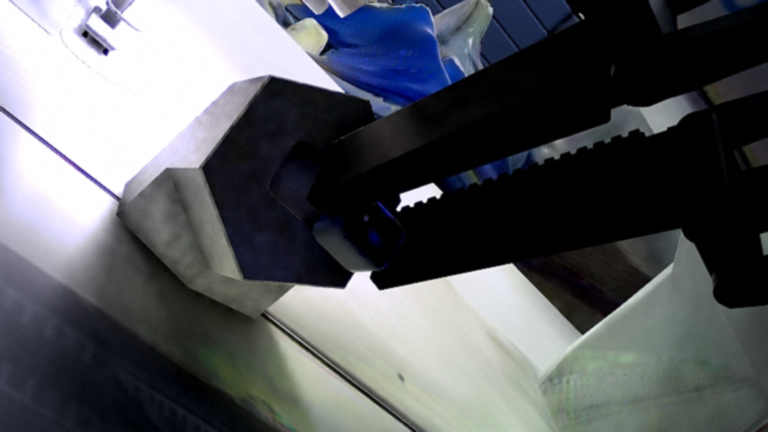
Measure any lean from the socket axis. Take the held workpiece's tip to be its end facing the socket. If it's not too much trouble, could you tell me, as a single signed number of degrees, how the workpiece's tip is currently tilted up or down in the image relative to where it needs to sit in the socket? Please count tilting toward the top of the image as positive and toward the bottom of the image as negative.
-9°

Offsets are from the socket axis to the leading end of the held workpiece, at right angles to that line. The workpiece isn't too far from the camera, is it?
Yes, it is.

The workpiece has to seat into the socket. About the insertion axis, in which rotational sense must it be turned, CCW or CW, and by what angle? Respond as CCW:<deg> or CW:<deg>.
CCW:5

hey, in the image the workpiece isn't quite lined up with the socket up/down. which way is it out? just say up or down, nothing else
down

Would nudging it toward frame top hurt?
No

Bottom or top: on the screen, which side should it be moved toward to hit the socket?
top
